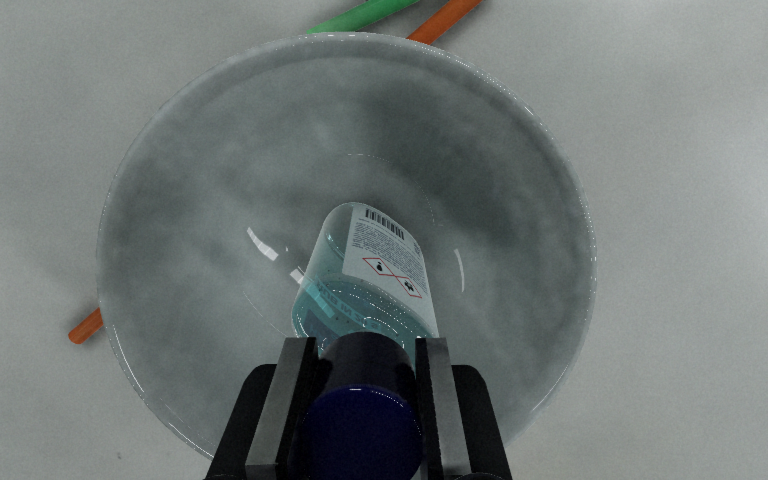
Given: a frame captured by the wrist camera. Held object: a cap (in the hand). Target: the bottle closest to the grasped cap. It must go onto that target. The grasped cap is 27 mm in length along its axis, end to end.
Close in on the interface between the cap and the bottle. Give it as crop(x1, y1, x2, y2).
crop(200, 200, 480, 480)
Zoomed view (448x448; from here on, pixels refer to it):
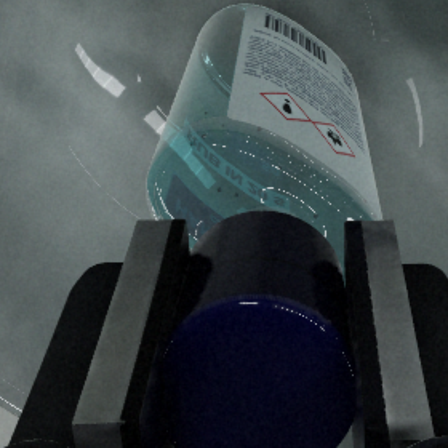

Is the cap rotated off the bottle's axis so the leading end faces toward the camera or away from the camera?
Away

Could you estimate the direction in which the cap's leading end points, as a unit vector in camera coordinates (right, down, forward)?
[0.00, -0.21, 0.98]

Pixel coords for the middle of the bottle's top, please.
(268, 243)

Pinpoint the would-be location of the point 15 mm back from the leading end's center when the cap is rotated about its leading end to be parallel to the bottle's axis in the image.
(259, 353)

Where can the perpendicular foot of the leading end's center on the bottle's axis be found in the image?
(264, 325)

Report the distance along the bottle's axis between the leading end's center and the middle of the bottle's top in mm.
23 mm

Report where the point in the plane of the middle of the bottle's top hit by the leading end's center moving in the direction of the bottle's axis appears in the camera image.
(267, 207)

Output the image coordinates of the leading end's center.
(263, 284)

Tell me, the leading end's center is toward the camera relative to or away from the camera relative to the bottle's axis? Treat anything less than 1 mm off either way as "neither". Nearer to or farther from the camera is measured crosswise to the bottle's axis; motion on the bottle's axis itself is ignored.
Toward

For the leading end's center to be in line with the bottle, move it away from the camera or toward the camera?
Away

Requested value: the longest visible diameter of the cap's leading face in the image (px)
161

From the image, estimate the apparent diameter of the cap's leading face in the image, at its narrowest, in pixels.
147
